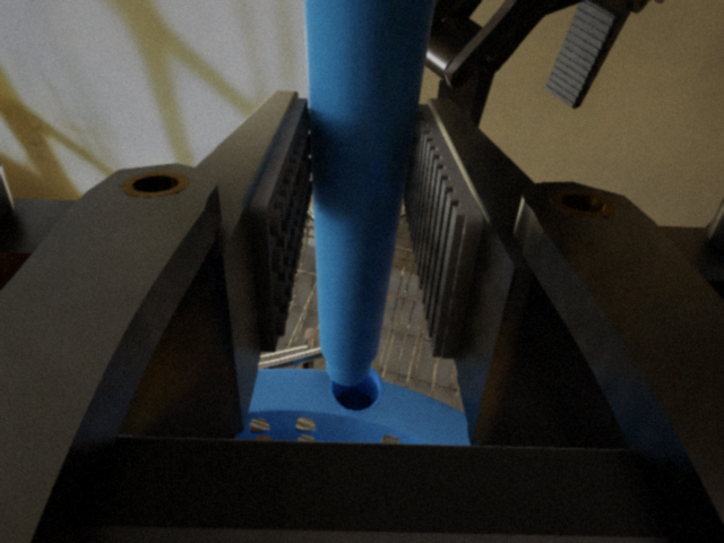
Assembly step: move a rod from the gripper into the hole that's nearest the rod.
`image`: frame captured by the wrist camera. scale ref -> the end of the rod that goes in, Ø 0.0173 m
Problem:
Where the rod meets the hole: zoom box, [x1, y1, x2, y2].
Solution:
[280, 250, 480, 450]
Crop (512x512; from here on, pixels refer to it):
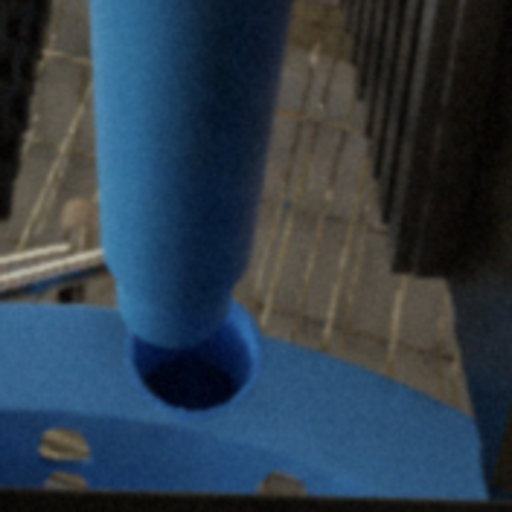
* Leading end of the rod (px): (174, 297)
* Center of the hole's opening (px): (195, 351)
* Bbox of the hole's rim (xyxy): [134, 295, 255, 409]
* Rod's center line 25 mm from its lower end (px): (179, 215)
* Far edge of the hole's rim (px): (200, 295)
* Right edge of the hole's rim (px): (255, 356)
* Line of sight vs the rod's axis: 26°
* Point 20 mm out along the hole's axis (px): (201, 298)
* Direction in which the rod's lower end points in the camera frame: [-0.05, 0.60, 0.80]
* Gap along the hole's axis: 16 mm
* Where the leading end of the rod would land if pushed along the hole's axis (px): (171, 339)

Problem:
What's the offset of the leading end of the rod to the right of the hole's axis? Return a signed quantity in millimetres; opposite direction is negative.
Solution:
-4

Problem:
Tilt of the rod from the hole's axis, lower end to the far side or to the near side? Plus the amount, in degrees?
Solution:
Near side, 1°

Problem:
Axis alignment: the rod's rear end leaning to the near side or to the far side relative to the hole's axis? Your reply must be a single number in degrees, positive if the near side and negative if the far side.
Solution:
-1

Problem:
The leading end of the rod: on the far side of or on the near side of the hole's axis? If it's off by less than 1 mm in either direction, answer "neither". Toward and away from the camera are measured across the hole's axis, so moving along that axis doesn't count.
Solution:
Far side
